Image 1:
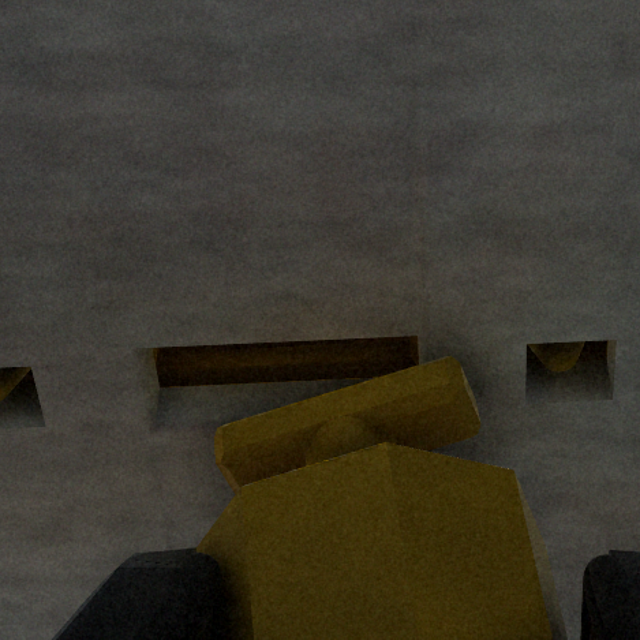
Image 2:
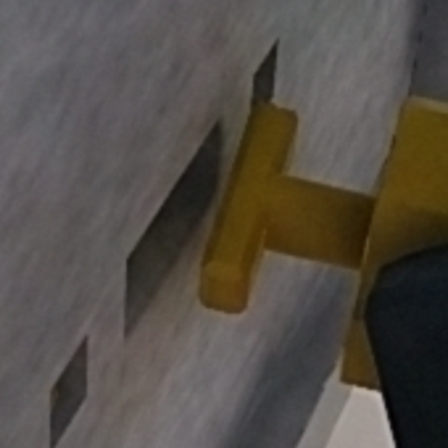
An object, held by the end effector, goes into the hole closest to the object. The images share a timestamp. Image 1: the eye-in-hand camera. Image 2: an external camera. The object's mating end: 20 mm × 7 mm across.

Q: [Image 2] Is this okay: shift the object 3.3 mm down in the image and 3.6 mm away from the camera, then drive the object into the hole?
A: Not yet. That move goes the wrong way. Swing the object's back end 2° down in the image and 7° towards the camera, pivoting on its leading end. Roll it 14° clockwise, as seen from its back end. Shift the object 3.3 mm down in the image and 3.6 mm towards the camera. Then guide it straight in.

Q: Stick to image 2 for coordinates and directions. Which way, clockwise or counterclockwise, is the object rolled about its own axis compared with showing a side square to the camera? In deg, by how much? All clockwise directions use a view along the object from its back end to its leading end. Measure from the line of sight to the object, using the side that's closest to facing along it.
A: 36° clockwise
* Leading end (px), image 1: [344, 408]
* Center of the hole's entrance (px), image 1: [284, 385]
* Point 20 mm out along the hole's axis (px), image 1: [273, 599]
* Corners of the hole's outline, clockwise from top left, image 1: [140, 354], [417, 341], [420, 415], [154, 428]
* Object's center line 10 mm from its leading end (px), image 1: [360, 514]
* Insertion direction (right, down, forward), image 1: [-0.07, -0.63, 0.78]
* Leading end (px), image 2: [225, 200]
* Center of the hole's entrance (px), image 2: [175, 225]
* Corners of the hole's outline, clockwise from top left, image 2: [221, 118], [215, 194], [126, 338], [129, 260]
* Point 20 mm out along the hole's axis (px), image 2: [391, 287]
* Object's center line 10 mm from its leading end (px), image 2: [334, 226]
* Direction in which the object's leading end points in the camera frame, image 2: [-0.97, -0.23, 0.08]
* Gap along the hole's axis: 2.9 mm
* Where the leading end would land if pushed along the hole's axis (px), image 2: [195, 191]
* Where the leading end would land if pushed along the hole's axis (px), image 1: [345, 381]

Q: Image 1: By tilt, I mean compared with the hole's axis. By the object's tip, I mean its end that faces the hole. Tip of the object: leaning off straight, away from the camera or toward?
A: Toward
